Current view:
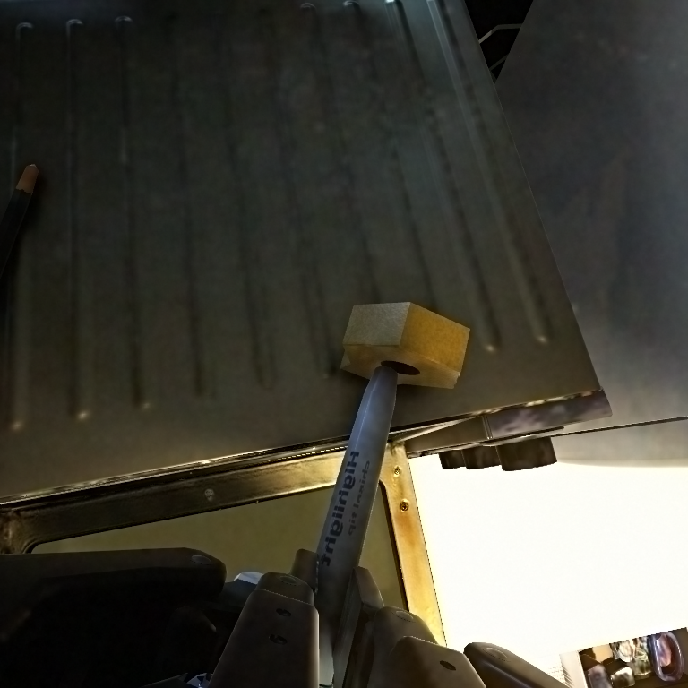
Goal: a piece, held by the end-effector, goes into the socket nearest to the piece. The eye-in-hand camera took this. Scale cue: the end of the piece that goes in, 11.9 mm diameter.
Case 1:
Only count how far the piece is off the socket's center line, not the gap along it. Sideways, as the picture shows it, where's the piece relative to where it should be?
Too far left
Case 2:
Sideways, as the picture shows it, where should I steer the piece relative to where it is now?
Further right
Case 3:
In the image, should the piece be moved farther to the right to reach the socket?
Yes
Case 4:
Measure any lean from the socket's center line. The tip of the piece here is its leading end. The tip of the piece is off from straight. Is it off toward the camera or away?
away
